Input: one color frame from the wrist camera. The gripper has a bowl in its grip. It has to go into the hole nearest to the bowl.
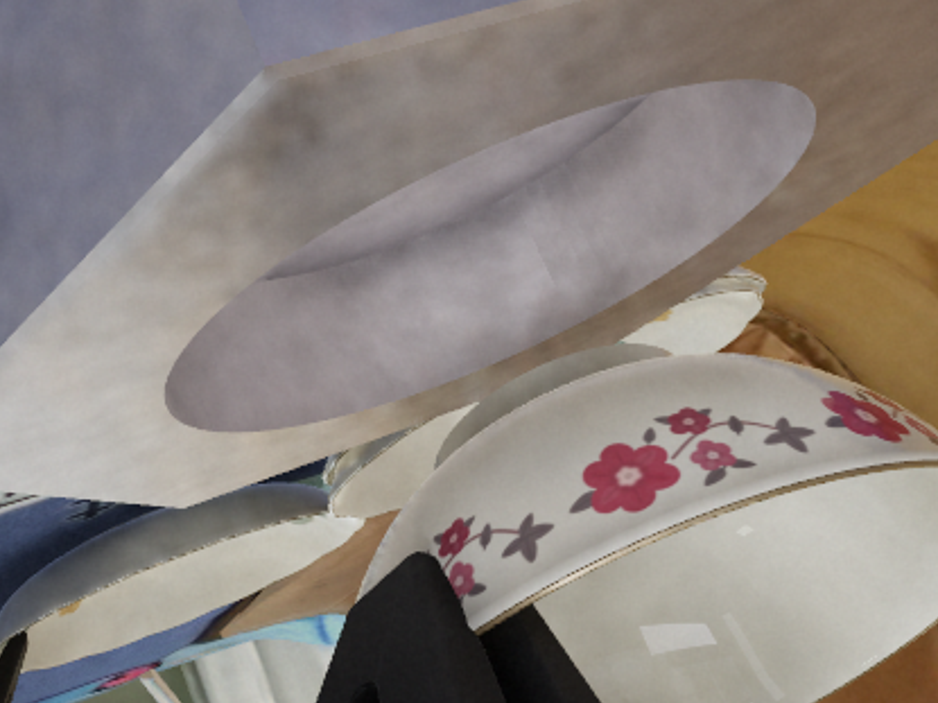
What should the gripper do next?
Tilt the bowl's tail end 18° away from the camera, pivoting on its leading end. Move the bowl 32 mm toward the camera. Then slide it straight in.
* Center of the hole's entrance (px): (493, 281)
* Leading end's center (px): (561, 430)
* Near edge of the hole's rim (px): (440, 169)
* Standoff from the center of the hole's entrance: 15 mm
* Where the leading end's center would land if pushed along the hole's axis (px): (518, 336)
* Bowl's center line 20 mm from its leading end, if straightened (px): (623, 562)
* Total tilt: 18°
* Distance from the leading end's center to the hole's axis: 32 mm
